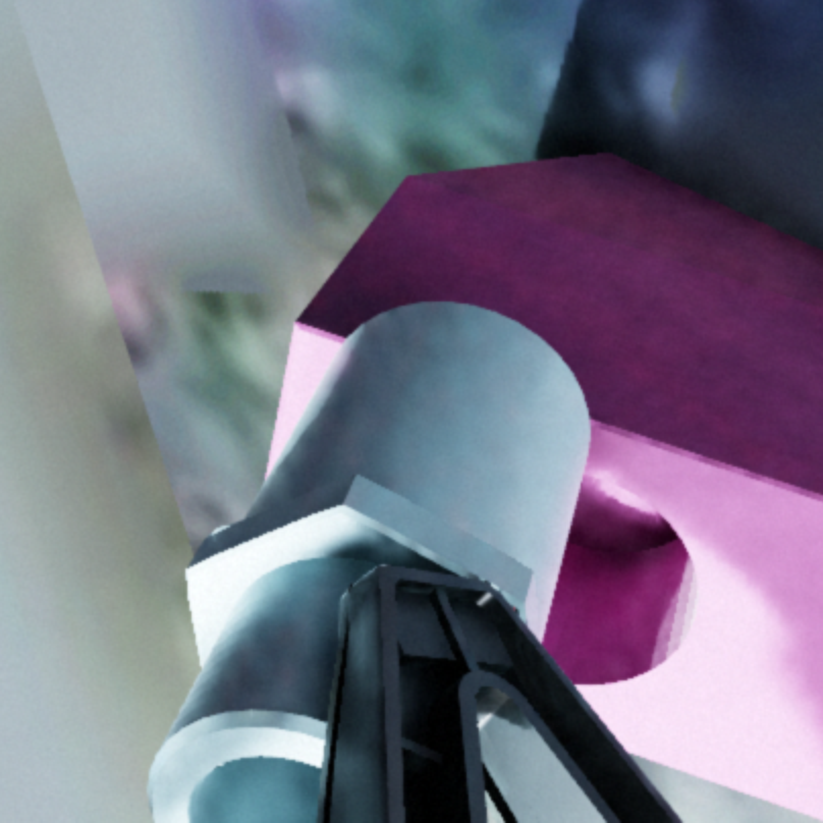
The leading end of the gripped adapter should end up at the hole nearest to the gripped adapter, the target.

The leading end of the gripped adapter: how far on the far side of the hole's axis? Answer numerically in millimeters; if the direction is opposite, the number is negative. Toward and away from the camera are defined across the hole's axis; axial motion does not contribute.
-20
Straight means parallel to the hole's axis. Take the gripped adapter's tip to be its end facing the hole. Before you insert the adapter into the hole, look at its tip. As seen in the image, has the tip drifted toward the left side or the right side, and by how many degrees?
The left side, 3 degrees
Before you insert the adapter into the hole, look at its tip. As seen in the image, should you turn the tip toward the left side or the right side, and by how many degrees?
The right side, 3 degrees
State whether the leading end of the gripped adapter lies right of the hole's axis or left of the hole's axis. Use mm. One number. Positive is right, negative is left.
-19
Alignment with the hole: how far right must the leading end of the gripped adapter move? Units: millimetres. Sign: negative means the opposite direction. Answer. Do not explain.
19
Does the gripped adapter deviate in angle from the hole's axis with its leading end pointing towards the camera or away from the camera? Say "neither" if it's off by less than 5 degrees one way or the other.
neither
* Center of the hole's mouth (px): (567, 582)
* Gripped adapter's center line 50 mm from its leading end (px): (331, 736)
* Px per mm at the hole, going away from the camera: 6.4
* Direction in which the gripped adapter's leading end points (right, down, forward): [0.20, -0.50, 0.84]
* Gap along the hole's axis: 5 mm
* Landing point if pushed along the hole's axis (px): (465, 399)
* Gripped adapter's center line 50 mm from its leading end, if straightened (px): (309, 713)
